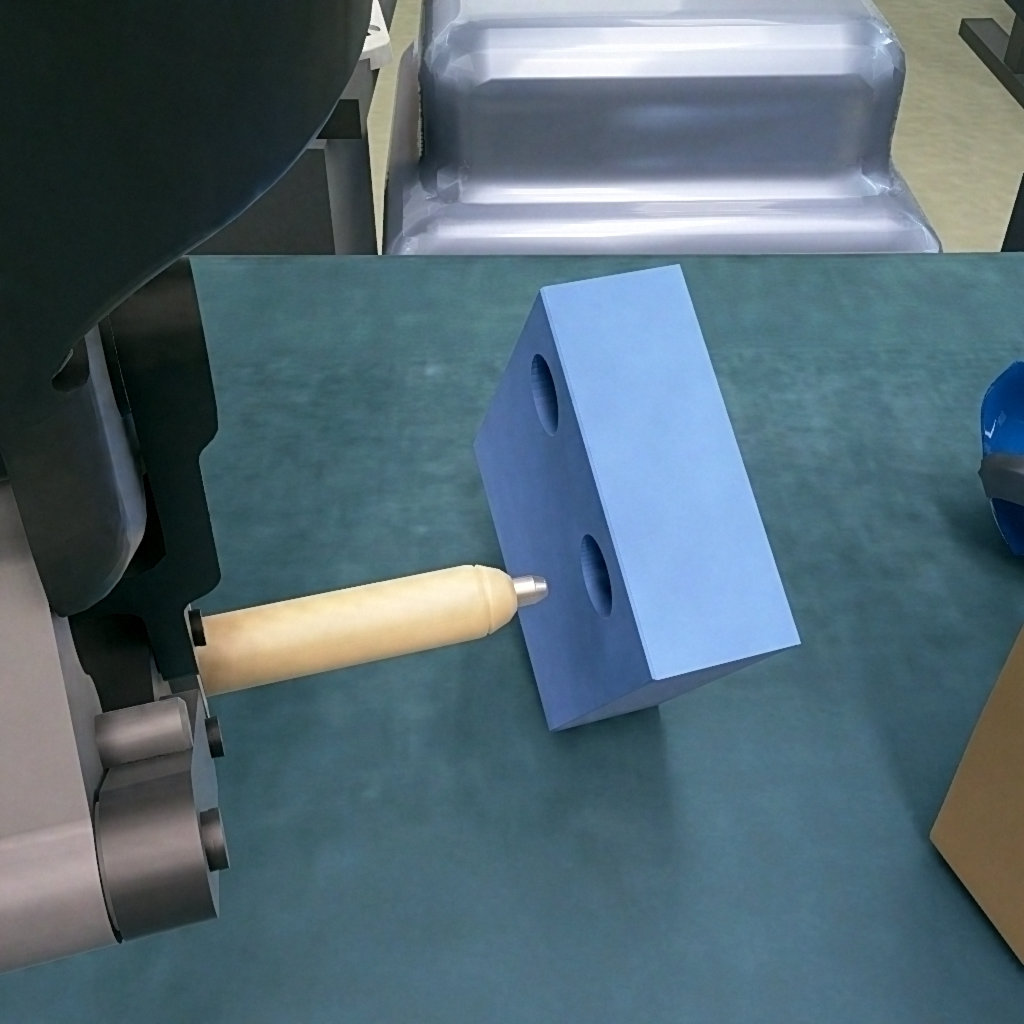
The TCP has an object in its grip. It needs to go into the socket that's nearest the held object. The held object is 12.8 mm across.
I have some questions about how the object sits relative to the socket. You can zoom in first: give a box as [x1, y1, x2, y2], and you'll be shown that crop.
[240, 280, 730, 770]
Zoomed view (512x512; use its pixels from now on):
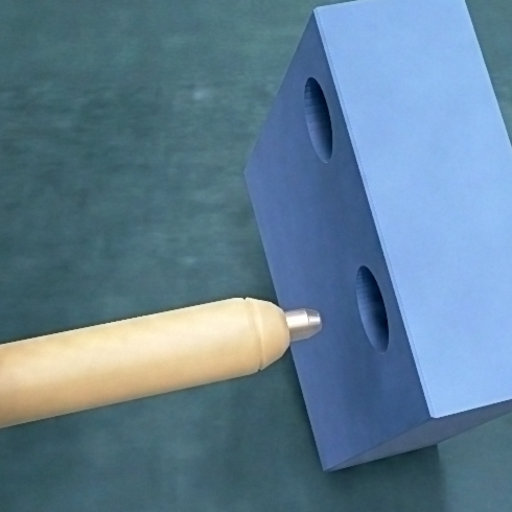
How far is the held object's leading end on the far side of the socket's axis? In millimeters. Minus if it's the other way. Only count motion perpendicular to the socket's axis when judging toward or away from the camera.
-0.5
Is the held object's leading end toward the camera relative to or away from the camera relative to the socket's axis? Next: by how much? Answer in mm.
toward, 0.5 mm
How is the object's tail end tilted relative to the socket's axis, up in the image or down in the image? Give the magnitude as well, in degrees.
up, 1 degree
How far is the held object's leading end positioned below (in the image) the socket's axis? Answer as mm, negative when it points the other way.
-0.3
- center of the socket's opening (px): (372, 309)
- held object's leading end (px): (319, 320)
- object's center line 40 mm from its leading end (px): (81, 369)
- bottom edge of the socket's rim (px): (382, 354)
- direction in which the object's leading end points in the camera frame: [0.95, -0.18, 0.24]
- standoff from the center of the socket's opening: 9.4 mm
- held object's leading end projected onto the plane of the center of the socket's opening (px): (372, 308)
